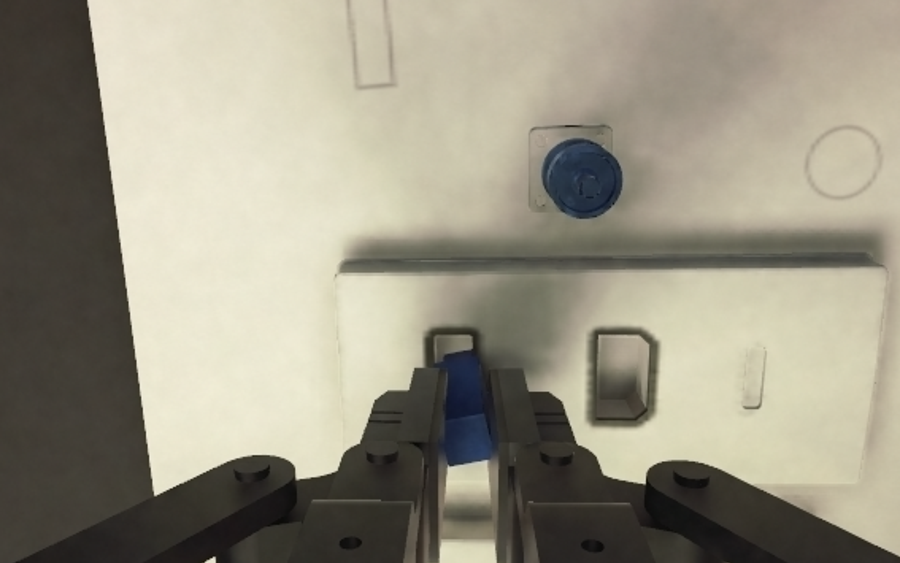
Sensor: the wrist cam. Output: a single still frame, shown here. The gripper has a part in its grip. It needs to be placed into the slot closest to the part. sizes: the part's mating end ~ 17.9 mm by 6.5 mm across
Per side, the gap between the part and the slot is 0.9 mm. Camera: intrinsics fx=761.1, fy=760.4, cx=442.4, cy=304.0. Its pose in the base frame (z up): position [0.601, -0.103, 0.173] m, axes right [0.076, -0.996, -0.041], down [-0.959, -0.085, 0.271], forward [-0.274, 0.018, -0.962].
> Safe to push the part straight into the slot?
Not yet. Roll the part 13° clockwise, as seen from its rear end. Shift the part 3 mm left and 2 mm to the near side. Then push it straight in.
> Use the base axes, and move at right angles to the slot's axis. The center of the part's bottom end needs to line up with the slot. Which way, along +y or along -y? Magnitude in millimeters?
3 mm +y
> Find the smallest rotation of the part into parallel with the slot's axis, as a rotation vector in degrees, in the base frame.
[0, -1, 0]
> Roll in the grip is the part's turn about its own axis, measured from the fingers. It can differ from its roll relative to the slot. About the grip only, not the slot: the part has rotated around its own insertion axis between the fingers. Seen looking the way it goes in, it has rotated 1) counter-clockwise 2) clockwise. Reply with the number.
1
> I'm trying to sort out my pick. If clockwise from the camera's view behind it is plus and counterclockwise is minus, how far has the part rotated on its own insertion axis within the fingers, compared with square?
-13°
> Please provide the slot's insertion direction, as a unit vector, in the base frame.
[0.00, 0.00, -1.00]
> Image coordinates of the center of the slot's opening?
[454, 378]
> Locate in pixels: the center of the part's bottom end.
[467, 388]
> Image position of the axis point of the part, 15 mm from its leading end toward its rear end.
[466, 416]
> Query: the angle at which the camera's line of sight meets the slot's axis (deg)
21
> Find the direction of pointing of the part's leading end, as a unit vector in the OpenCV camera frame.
[0.03, -0.26, 0.96]
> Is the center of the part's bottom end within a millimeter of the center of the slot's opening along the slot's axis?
Yes
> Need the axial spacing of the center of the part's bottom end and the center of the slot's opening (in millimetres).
1
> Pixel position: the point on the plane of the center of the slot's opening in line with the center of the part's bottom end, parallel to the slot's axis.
[467, 387]
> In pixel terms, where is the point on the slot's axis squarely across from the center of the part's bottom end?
[453, 379]
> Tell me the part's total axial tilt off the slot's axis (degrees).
1
